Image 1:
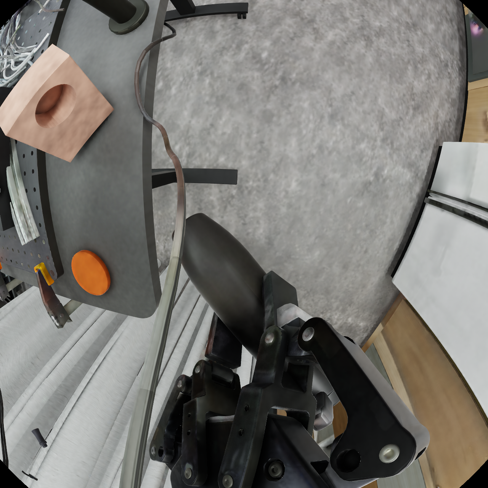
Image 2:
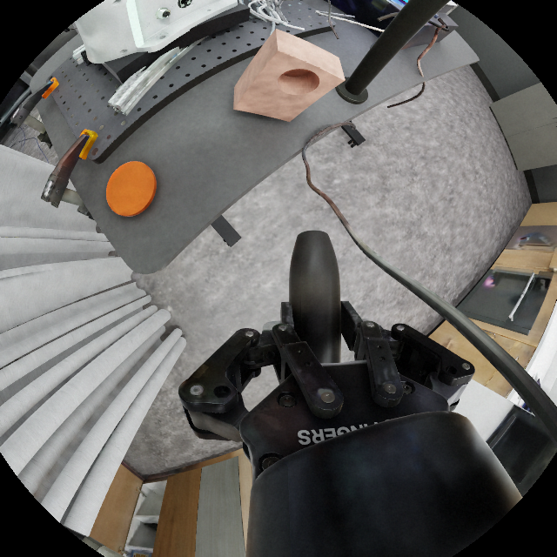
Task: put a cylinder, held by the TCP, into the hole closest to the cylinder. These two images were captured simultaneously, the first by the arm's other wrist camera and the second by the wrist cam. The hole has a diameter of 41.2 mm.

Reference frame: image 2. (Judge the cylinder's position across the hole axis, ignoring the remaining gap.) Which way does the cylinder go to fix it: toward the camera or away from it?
Toward the camera, 1.8 mm.
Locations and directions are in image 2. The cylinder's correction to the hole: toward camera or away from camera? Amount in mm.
Toward camera, 1.8 mm.
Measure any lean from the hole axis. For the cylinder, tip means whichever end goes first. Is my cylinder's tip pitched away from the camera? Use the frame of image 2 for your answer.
Yes.
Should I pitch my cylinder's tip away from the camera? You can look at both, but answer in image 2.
No.
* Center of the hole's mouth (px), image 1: [56, 106]
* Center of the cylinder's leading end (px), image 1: [186, 224]
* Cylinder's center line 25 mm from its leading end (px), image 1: [210, 256]
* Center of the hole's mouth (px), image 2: [298, 82]
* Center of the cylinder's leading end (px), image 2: [312, 234]
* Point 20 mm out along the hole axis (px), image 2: [300, 96]
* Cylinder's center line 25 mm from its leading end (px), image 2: [313, 265]
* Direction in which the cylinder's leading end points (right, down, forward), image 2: [0.01, -0.99, 0.17]
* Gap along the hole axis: 153.0 mm
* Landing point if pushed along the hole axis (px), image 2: [299, 83]
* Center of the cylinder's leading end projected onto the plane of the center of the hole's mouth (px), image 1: [58, 105]
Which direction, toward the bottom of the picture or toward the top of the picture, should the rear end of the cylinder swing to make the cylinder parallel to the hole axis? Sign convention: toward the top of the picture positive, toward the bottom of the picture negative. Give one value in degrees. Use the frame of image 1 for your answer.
12
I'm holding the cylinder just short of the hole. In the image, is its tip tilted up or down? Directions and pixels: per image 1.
Up
